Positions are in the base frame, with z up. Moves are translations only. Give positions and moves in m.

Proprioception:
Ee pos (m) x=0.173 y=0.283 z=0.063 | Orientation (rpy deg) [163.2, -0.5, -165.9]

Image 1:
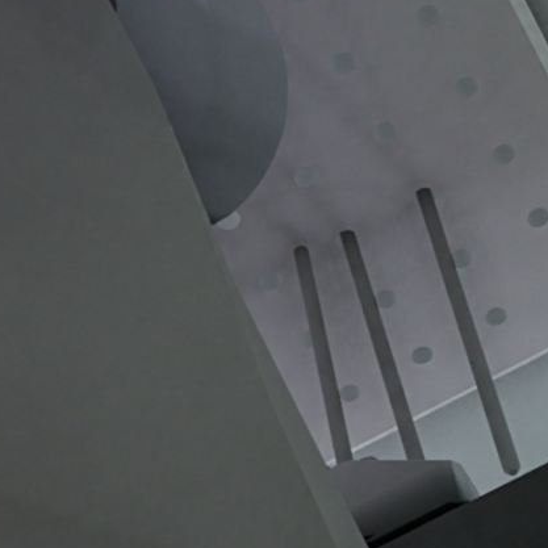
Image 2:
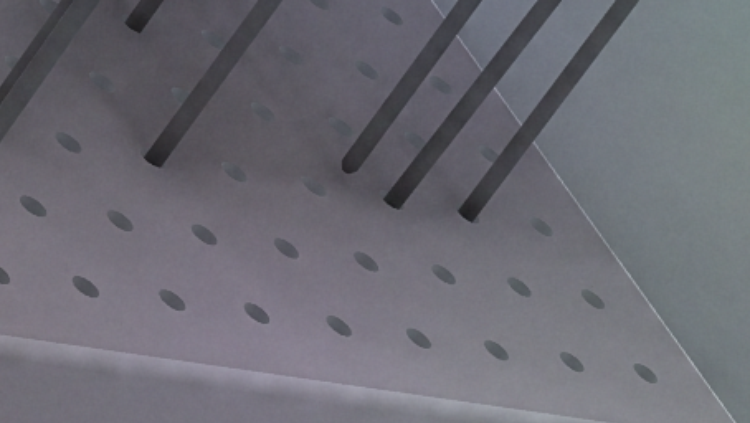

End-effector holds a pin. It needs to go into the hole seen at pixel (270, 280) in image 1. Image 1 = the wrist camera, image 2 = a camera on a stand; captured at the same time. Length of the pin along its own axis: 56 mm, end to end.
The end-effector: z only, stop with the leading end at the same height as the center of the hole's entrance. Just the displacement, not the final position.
x=0.000 y=0.000 z=-0.001
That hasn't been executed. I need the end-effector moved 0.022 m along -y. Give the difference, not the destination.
x=0.000 y=-0.022 z=0.000
